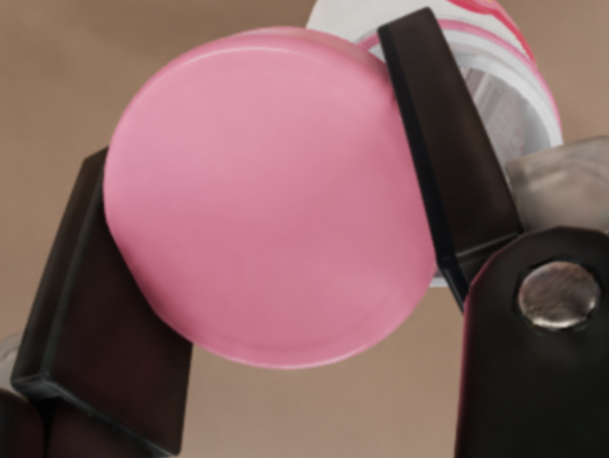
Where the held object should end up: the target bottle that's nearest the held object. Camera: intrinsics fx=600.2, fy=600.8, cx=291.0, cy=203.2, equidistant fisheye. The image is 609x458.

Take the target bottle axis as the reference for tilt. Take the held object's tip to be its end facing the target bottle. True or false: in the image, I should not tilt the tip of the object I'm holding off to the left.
False

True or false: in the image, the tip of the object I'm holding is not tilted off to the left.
True

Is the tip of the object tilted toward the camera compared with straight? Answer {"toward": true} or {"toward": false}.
{"toward": false}

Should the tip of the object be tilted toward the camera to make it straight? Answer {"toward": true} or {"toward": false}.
{"toward": true}
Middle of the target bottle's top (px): [446, 178]
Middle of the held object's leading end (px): [284, 188]
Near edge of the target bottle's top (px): [448, 49]
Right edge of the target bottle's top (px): [567, 177]
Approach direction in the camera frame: [0.12, -0.37, 0.92]
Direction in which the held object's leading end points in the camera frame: [0.20, -0.32, 0.93]
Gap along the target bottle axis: 6 mm
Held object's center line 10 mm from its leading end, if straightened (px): [273, 219]
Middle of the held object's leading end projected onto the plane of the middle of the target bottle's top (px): [290, 171]
